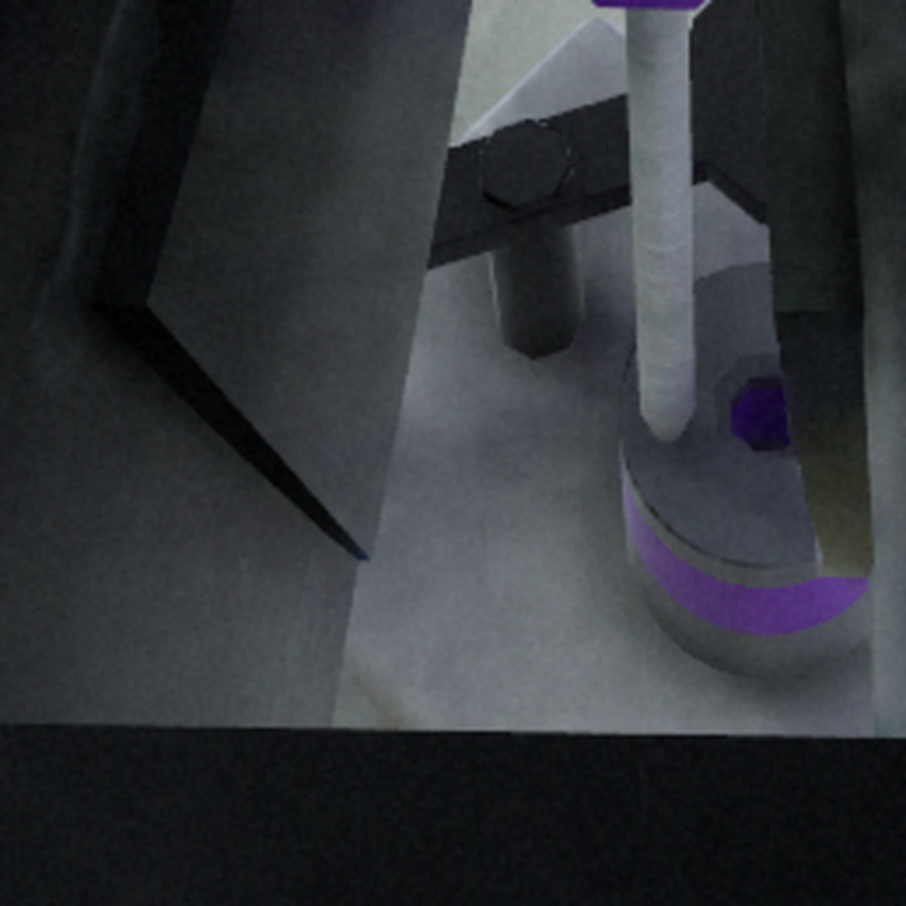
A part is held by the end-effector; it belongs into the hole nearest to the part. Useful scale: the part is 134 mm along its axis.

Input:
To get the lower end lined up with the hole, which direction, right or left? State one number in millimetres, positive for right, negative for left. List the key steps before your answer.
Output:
Lower end at (668, 428), hole at (767, 406)
Gap along the axis ≈ 0.9 mm
Pushed straight in, it lands at (668, 432)
Its miss has a component of 99.5 px left
Scale that way ≈ 10.73 px/mm
Offset = 99.5 / 10.73 = 9.3 mm
Answer: 9.3
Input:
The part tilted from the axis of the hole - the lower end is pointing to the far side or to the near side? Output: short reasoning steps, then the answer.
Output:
If it were straight, the part would be seen about 25° from end-on
It's seen about 29° from end-on
Its top leans 29 - 25 = 4° to the far side, so its lower end points to the near side
Answer: Near side
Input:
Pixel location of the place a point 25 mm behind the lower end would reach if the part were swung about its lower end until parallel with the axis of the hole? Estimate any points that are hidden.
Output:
(661, 289)
